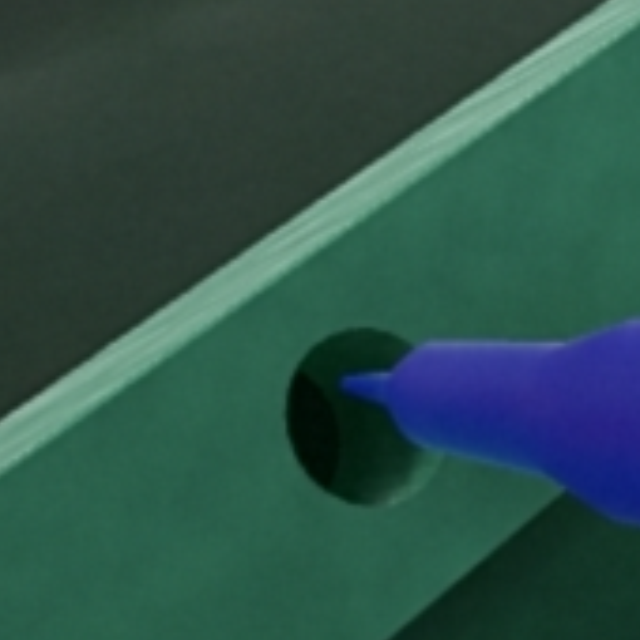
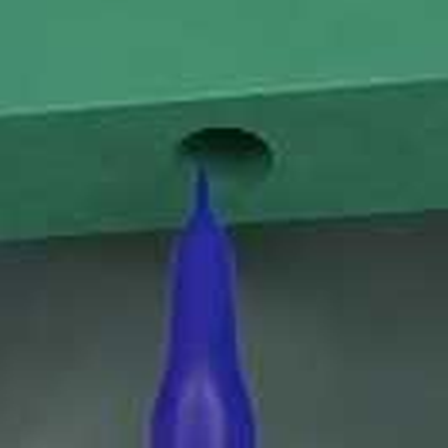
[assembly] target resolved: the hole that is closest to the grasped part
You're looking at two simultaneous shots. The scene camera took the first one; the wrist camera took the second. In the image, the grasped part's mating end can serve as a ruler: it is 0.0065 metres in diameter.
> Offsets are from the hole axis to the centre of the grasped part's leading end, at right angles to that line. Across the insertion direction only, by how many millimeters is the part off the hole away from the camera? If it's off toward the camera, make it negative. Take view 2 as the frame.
-2.7 mm
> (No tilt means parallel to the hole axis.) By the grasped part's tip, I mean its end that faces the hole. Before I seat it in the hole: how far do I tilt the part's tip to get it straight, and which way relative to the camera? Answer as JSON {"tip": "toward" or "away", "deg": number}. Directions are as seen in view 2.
{"tip": "away", "deg": 12}
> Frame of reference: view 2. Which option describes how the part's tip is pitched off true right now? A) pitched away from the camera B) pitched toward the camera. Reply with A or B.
B
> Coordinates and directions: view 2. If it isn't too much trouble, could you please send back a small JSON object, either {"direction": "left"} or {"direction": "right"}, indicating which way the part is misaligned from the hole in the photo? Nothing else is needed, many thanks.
{"direction": "left"}
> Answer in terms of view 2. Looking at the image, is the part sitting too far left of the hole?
Yes
